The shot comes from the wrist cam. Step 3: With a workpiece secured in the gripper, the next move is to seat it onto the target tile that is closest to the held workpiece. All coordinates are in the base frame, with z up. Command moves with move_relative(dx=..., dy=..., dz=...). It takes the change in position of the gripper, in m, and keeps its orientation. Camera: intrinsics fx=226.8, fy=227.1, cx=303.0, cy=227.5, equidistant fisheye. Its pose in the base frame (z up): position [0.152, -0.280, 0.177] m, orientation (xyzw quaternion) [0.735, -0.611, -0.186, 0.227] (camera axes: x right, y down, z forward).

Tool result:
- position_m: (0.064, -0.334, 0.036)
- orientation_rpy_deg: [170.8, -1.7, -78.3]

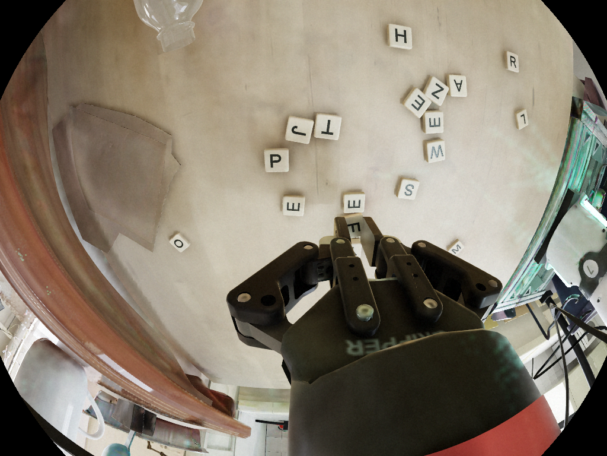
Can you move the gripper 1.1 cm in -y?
move_relative(dx=0.000, dy=-0.011, dz=0.000)

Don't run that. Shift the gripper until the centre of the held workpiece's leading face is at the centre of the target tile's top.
move_relative(dx=0.004, dy=-0.007, dz=-0.029)
